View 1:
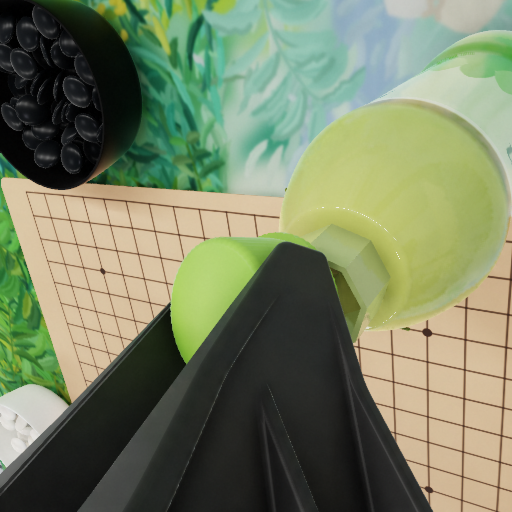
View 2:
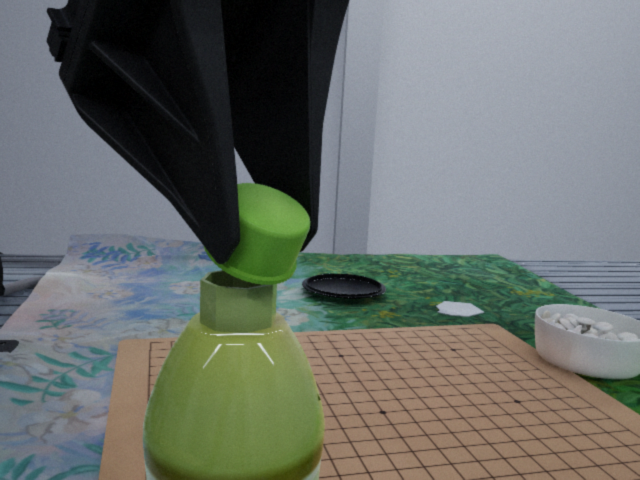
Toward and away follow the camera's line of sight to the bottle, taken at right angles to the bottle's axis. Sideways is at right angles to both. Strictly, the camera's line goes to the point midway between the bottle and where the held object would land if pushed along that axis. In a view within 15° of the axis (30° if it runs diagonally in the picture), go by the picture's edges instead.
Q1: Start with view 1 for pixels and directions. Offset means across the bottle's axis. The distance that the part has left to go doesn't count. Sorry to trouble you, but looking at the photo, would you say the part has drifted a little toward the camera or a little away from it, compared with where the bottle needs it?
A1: toward
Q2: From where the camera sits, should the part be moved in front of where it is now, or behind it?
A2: behind
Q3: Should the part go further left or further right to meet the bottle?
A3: right
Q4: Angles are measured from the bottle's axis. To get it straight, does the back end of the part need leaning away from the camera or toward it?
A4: Away from the camera
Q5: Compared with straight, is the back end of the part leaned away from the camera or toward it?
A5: Toward the camera
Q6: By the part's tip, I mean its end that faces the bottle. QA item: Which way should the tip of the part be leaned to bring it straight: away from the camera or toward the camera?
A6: The tip should be leaned 9° toward the camera.
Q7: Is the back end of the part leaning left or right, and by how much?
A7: Left, 26°
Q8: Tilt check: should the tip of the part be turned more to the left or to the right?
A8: left
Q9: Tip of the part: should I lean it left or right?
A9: Left.
